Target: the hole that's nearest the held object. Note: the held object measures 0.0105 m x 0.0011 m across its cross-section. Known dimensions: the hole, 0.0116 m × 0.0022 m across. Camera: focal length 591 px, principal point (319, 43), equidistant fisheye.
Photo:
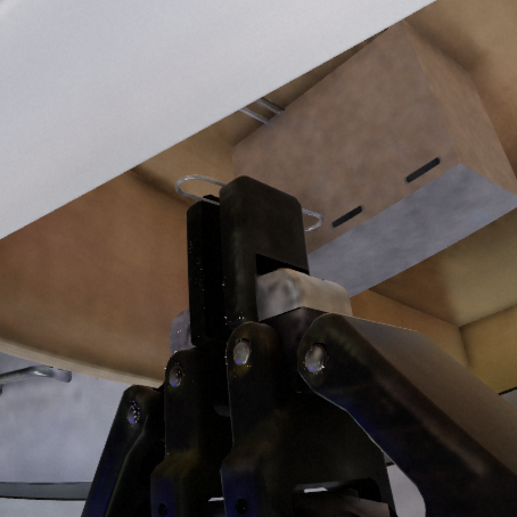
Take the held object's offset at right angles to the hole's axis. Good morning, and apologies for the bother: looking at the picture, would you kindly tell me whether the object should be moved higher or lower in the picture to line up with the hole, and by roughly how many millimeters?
Higher, by 5.4 mm
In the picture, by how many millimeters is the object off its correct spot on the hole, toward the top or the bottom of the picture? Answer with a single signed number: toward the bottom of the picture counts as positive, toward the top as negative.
+5.4 mm
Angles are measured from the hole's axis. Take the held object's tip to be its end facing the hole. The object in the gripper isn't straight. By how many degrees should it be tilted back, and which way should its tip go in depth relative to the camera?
2.2°, tip toward the camera
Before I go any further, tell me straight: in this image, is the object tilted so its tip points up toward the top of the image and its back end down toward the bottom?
Yes
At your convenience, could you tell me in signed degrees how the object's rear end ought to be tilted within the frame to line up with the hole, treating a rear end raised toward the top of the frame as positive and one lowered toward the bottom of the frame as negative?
+2.1°
